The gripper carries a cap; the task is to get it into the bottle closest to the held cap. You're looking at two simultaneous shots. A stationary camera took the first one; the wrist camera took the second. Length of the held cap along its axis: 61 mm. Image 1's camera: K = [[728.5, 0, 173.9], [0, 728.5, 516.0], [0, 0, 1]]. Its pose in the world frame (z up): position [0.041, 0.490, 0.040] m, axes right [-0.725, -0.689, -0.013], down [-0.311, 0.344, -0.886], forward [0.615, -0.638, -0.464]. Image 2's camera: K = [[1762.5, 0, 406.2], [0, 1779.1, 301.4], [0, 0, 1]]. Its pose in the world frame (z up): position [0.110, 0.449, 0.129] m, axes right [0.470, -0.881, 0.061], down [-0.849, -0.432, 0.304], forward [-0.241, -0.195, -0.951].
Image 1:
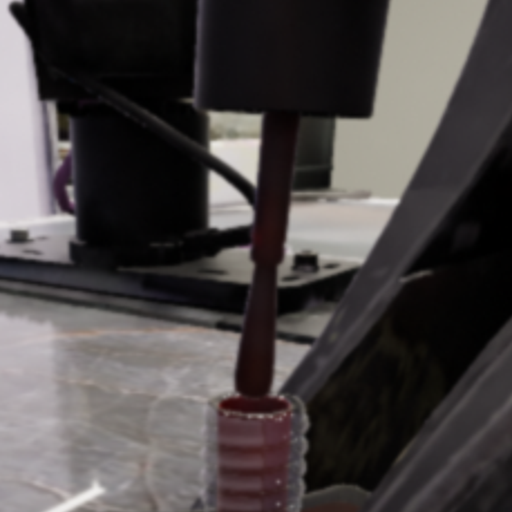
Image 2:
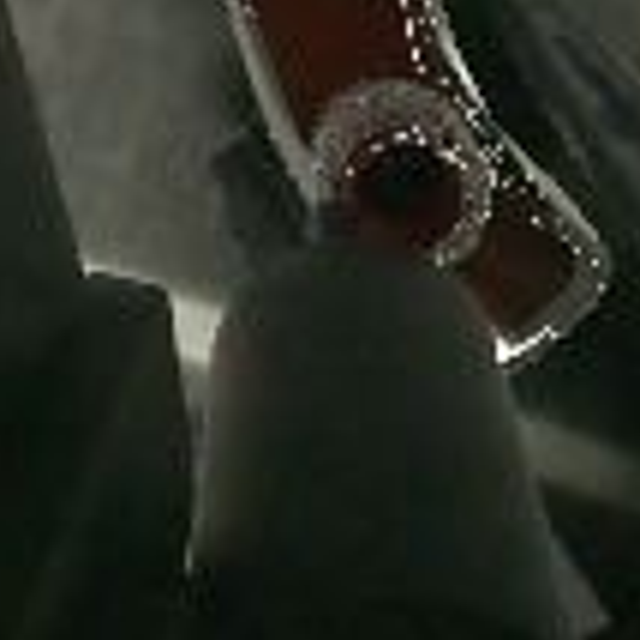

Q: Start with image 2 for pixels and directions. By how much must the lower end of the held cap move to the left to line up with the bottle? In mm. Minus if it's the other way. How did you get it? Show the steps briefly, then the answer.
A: Leading end at (337, 217), bottle at (406, 200)
Gap along the axis ≈ 2.6 mm
Pushed straight in, it lands at (337, 207)
Its miss has a component of 69.3 px to the left
Scale that way ≈ 14.94 px/mm
Offset = 69.3 / 14.94 = 4.6 mm
Answer: -4.6
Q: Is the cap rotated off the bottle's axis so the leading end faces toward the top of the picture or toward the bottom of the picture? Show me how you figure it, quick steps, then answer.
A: Leading end at (337, 217)
50 mm back along its center line: (373, 627)
If it were straight, that would be at (369, 557)
The difference has a component of 71.1 px toward the bottom of the picture
At about 23.49 px/mm, that's 71.1 / 23.49 = 3.0 mm
Its rear end leans asin(3.0 / 50) = 3° that way, so its leading end points toward the top of the picture
Answer: Up
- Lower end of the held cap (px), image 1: (252, 395)
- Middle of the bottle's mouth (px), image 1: (254, 404)
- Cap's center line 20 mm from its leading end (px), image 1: (273, 177)
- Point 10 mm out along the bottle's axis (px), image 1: (258, 310)
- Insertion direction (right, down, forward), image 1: [0.01, 0.89, 0.46]
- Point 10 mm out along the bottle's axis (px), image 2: (416, 241)
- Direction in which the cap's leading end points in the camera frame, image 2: [-0.06, -0.36, 0.93]
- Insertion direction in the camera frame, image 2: [-0.06, -0.30, 0.95]
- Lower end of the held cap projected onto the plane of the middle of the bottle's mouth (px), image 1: (251, 418)
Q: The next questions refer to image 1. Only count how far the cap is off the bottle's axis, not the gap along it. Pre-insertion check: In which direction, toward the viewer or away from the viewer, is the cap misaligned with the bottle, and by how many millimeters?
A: Toward the viewer, 4.6 mm
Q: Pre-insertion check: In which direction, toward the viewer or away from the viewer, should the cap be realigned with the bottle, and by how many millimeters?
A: Away from the viewer, 4.6 mm
